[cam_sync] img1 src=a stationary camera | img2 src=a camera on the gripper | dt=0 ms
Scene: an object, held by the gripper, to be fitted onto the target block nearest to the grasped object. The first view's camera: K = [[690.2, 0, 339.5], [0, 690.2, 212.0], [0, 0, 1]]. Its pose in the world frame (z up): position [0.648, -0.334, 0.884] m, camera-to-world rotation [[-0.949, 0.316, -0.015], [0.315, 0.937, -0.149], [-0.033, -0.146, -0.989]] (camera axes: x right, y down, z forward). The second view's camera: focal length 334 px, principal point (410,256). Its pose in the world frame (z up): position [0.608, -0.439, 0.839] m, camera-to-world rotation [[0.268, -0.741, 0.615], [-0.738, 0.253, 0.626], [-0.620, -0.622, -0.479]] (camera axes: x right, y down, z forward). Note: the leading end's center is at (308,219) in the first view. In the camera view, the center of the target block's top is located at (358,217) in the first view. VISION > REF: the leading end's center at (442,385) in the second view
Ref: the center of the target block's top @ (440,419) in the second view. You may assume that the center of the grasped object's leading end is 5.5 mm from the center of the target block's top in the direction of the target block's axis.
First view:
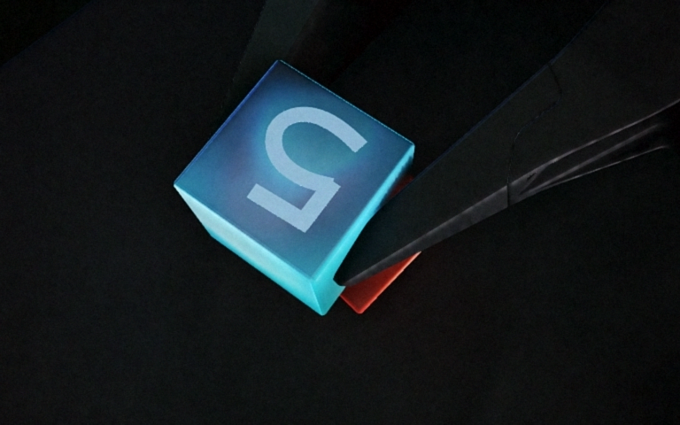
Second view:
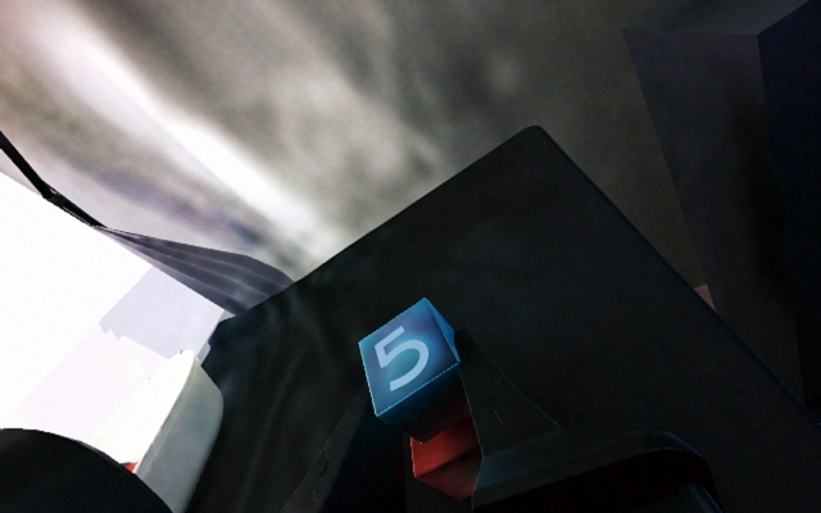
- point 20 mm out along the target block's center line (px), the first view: (357,202)
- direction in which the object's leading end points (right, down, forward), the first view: [0.04, 0.33, 0.94]
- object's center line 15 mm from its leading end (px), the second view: (423,369)
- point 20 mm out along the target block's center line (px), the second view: (406,396)
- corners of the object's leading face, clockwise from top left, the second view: (399,374), (458,335), (494,399), (422,445)
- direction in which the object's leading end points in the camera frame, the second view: [0.49, 0.62, 0.61]
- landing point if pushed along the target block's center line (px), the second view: (450,392)
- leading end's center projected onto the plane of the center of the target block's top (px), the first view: (310,222)
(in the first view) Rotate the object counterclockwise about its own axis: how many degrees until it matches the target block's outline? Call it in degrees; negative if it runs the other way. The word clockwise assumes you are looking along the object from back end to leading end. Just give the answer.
-9
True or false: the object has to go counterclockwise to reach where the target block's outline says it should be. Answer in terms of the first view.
False.
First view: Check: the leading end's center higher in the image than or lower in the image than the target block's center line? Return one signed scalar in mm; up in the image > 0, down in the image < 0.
-1
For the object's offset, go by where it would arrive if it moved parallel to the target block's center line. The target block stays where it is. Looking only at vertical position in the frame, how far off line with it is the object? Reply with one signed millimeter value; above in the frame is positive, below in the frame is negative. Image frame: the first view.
-1 mm
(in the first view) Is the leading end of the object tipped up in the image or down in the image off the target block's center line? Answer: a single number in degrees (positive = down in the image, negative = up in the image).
+11
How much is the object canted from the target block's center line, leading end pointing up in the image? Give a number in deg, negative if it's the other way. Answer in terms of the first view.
-11
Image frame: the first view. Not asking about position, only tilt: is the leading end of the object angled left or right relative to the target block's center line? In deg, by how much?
1° right
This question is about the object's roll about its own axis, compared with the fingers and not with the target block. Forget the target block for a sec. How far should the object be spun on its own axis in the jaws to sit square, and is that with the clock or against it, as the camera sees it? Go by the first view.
11 degrees with the clock
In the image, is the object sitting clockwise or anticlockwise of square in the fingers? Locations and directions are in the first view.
anticlockwise
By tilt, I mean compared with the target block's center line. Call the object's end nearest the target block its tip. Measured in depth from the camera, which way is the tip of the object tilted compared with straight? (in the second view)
Away from the camera
